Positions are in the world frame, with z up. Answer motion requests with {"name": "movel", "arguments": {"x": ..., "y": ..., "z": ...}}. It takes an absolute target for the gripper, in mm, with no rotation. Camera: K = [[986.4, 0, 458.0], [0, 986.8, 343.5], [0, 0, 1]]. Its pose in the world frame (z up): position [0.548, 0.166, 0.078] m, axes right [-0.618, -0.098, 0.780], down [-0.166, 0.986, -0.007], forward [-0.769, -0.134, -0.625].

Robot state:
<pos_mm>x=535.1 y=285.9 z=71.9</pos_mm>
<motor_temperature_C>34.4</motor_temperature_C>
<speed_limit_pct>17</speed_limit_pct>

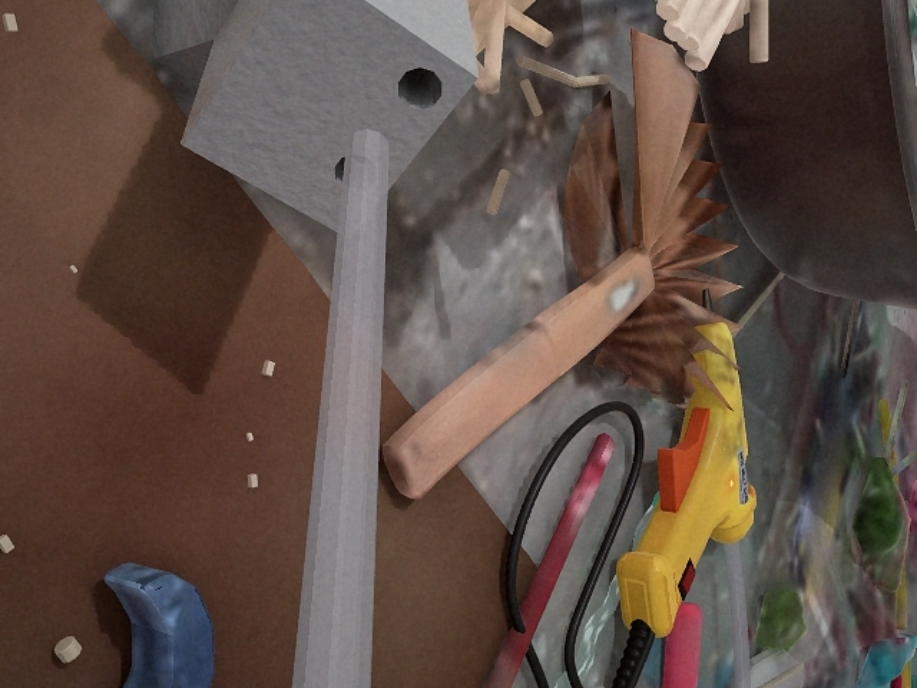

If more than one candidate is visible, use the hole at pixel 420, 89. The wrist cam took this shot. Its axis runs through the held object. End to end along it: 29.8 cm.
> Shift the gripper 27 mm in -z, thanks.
{"name": "movel", "arguments": {"x": 535.1, "y": 285.9, "z": 44.9}}
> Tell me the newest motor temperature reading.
34.4 C
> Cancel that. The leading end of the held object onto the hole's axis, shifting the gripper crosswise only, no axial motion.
{"name": "movel", "arguments": {"x": 530.9, "y": 283.0, "z": 79.7}}
